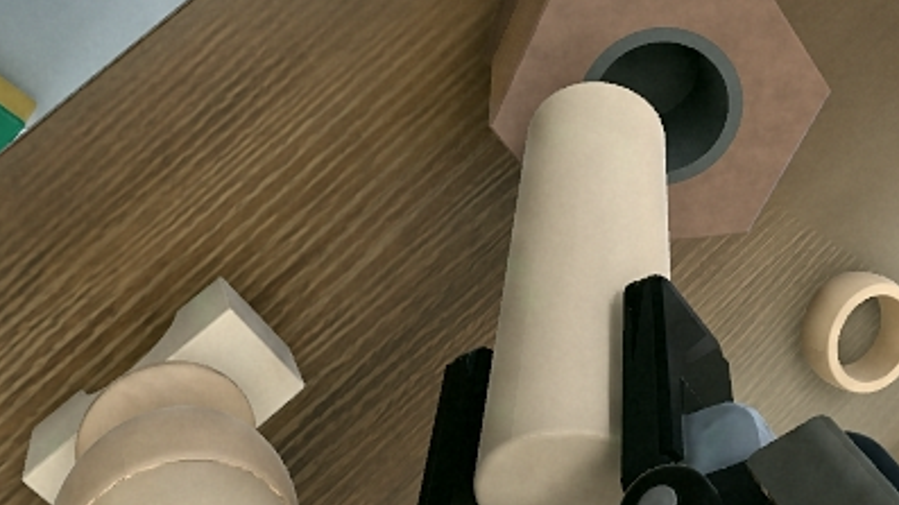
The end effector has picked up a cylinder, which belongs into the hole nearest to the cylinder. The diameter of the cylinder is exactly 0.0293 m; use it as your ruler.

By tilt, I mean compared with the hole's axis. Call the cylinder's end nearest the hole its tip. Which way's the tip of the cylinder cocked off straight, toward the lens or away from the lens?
Toward

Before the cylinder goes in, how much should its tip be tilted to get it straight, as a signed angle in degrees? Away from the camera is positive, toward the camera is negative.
+12°

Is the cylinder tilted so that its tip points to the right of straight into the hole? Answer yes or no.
yes

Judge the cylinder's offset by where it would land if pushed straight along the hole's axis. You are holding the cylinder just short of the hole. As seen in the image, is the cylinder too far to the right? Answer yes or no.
No
